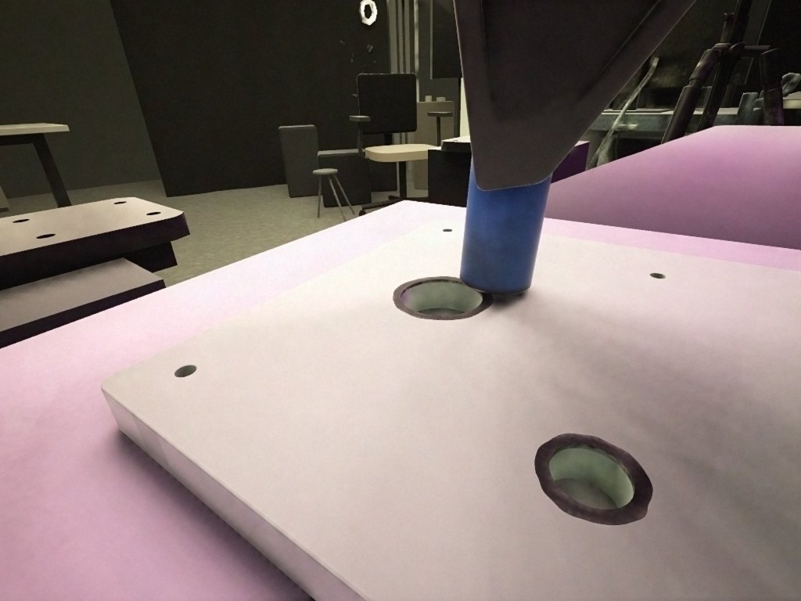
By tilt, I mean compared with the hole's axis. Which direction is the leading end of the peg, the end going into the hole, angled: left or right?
left
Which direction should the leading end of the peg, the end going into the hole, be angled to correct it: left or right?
right
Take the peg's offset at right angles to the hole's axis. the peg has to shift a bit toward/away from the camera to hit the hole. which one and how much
toward, 5.5 mm
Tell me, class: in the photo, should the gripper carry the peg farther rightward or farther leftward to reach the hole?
It should carry it farther leftward.
